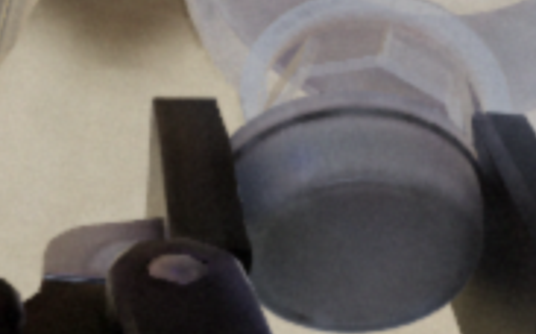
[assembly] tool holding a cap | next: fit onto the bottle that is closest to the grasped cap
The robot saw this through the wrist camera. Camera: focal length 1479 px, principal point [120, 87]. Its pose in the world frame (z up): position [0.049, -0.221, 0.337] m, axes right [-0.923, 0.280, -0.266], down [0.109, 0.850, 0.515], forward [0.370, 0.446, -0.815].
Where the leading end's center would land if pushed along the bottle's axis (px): [347, 165]
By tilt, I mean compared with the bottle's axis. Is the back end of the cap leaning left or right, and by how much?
Right, 15°
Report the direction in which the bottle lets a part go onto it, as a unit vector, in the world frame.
[0.00, 0.00, -1.00]
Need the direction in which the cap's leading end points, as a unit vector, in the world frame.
[0.21, -0.18, -0.96]
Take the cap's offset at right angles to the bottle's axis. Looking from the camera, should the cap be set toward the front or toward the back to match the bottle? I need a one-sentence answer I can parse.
It should be set toward the front.
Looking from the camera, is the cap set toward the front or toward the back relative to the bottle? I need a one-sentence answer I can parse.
It is set toward the back.
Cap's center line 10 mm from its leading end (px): [352, 250]
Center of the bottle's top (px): [365, 148]
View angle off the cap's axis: 43°
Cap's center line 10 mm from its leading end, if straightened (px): [328, 239]
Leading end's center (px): [342, 184]
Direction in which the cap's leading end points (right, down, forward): [0.01, -0.63, 0.78]
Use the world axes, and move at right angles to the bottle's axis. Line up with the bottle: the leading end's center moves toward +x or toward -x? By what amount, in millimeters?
2.5 mm -x
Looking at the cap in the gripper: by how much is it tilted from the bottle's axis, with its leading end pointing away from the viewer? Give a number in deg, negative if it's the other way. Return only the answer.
-5
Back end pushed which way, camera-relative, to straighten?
Toward the camera.
